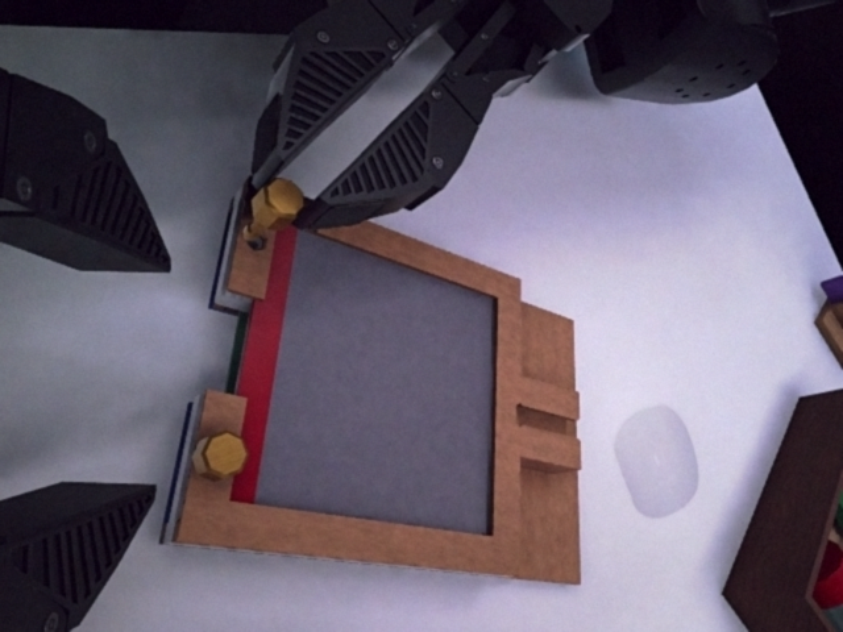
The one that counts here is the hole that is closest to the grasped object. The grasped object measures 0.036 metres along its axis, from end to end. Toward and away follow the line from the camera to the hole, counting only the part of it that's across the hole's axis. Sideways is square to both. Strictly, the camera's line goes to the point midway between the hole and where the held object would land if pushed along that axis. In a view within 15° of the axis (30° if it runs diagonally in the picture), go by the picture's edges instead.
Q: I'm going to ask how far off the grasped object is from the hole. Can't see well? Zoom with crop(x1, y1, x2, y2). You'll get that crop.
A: crop(180, 180, 320, 320)
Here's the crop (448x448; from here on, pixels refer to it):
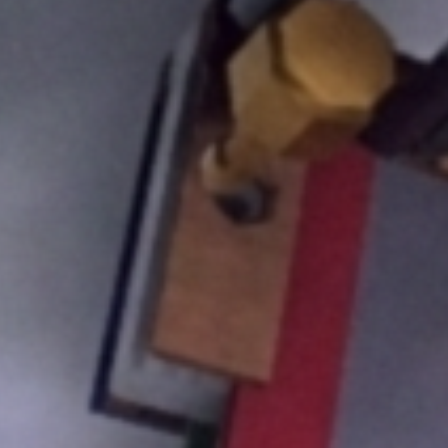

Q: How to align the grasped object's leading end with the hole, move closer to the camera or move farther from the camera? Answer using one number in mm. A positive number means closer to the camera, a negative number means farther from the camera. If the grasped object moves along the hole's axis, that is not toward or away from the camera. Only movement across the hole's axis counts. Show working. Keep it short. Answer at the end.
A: Bottom at (214, 182), hole at (242, 191)
Gap along the axis ≈ 6.5 mm
Pushed straight in, it lands at (196, 203)
Its miss has a component of 39.6 px closer to the camera
Scale that way ≈ 6.95 px/mm
Offset = 39.6 / 6.95 = 5.7 mm
So: -5.7

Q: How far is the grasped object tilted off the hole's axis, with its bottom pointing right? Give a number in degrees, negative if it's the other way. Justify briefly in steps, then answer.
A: Bottom at (214, 182)
30 mm back along its center line: (314, 77)
If it were straight, that would be at (308, 76)
The difference has a component of 5.2 px right
At about 9.45 px/mm, that's 5.2 / 9.45 = 0.6 mm
Its top leans asin(0.6 / 30) = 1° that way, so its bottom points left
So: -1
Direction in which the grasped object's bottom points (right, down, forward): [-0.57, 0.29, 0.77]
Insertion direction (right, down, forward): [-0.55, 0.30, 0.78]
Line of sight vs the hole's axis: 31 deg
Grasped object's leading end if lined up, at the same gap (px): (261, 170)
